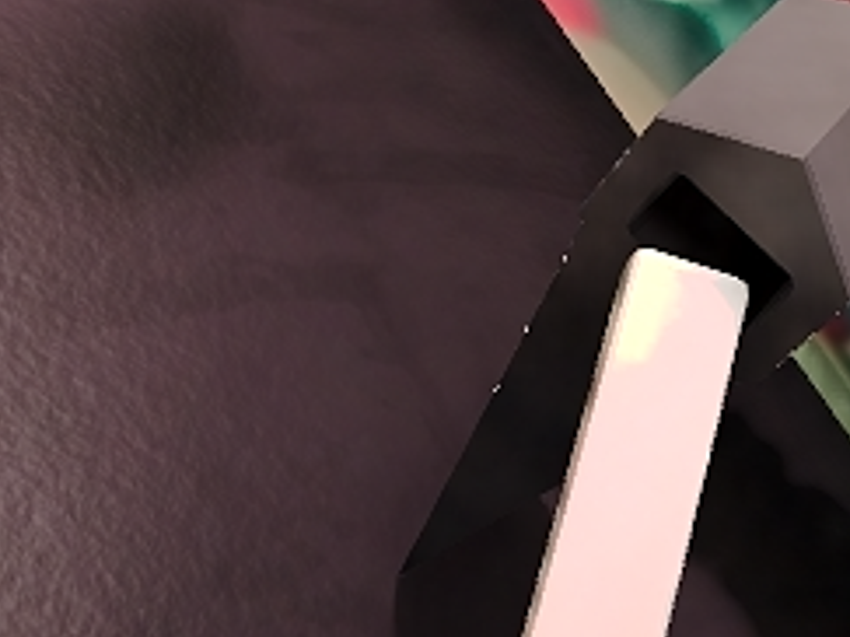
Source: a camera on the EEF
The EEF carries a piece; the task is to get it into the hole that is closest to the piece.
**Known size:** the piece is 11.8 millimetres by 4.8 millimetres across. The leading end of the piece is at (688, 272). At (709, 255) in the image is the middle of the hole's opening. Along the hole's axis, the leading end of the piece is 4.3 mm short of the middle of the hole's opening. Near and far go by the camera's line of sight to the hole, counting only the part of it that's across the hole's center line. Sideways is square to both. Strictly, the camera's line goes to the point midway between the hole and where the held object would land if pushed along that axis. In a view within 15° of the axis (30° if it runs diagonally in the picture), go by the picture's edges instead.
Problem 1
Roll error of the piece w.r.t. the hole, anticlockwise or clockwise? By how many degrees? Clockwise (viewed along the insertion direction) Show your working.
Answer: Across its leading end, its midline runs from (629, 252) to (746, 291)
Matched to the hole, that would run from (634, 247) to (741, 296)
So it's rolled about 11° anticlockwise
Answer: Anticlockwise, 11°

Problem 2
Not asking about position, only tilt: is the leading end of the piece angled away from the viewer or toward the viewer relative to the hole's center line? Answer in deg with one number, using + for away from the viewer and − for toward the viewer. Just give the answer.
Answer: -17

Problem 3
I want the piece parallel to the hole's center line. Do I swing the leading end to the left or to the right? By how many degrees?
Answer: Right, 24°

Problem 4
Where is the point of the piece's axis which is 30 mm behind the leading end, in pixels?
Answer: (615, 552)

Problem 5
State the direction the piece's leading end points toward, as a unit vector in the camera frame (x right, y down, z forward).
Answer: [0.28, -0.91, 0.31]

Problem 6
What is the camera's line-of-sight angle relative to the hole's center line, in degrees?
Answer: 37°

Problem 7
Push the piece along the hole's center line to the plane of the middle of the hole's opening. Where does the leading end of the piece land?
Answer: (707, 251)

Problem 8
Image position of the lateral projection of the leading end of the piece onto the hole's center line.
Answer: (690, 276)

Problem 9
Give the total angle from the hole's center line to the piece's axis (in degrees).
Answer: 29°
